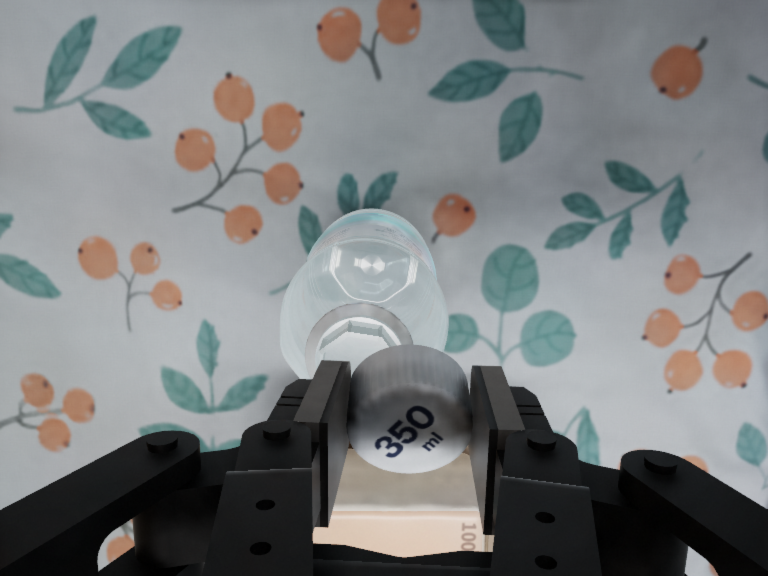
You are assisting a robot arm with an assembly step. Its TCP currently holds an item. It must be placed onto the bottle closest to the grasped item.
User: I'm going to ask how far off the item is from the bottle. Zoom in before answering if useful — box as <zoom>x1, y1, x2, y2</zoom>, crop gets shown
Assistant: <zoom>300, 210, 620, 530</zoom>
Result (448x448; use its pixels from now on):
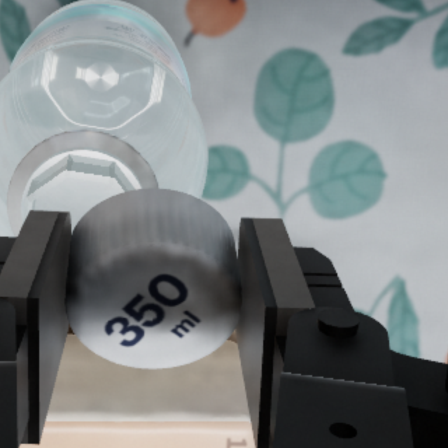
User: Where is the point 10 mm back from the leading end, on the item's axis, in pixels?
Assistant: [153, 293]
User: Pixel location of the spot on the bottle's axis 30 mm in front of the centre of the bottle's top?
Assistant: [72, 294]
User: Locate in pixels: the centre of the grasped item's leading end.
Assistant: [151, 252]
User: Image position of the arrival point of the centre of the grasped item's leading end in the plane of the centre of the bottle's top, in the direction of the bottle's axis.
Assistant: [149, 223]
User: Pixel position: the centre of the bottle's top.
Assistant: [80, 229]
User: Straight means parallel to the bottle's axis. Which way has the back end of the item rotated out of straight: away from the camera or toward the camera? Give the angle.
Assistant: Away from the camera, 21°
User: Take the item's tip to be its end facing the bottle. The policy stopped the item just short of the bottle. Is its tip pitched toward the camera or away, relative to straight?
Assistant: Its tip is pitched toward the camera.
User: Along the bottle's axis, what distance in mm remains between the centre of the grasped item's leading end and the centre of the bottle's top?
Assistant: 15.0 mm
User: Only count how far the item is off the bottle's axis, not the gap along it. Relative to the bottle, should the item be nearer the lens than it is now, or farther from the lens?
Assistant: Farther
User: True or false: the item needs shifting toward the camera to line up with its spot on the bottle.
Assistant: False
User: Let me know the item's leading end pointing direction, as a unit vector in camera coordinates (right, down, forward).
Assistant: [0.00, -0.56, 0.83]
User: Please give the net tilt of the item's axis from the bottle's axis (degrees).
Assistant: 21°
